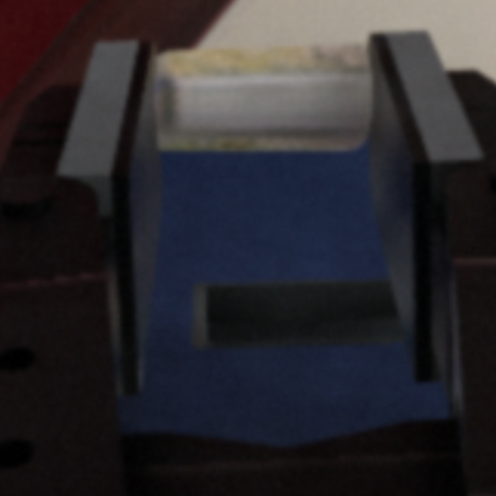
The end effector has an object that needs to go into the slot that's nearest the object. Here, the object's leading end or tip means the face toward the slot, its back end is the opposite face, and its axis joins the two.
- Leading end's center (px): [260, 139]
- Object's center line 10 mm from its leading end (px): [260, 71]
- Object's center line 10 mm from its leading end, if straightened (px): [260, 69]
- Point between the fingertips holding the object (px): [265, 138]
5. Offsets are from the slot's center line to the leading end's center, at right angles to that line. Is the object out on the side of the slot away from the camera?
No
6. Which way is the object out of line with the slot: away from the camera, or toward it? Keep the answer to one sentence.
It is out of line toward the camera.
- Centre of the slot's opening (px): [319, 311]
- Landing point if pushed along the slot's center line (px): [260, 359]
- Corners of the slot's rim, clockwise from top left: [205, 286], [427, 280], [439, 338], [204, 345]
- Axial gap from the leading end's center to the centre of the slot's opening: 34.4 mm
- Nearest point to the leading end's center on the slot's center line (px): [324, 98]
